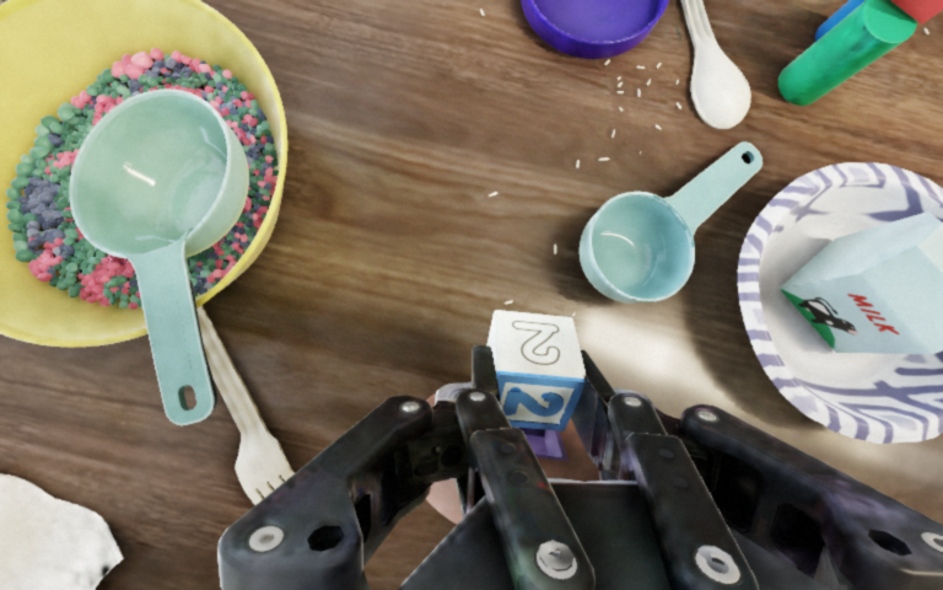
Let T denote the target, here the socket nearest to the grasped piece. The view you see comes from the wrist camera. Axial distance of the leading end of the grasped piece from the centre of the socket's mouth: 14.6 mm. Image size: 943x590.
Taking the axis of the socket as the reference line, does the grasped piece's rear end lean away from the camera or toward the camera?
toward
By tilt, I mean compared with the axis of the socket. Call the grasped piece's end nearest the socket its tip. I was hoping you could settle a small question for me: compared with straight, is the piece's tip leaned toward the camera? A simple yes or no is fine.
No
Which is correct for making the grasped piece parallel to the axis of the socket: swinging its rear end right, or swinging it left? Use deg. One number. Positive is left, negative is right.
4
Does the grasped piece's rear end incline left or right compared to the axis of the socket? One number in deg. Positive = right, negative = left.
4
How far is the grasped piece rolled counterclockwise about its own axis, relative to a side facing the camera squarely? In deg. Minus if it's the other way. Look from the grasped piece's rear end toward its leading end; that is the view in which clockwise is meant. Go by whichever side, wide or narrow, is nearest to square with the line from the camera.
18
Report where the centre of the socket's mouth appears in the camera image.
[516, 427]
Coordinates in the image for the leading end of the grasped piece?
[521, 394]
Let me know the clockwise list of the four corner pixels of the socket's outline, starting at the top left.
[477, 402], [549, 412], [562, 457], [476, 445]
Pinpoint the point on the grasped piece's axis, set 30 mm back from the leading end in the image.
[537, 342]
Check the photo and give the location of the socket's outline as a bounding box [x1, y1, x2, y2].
[476, 402, 562, 457]
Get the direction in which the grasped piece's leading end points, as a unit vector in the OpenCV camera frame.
[-0.12, 0.76, 0.64]
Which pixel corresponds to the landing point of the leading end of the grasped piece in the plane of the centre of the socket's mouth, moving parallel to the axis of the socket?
[515, 427]
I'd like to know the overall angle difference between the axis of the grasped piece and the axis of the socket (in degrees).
26 deg
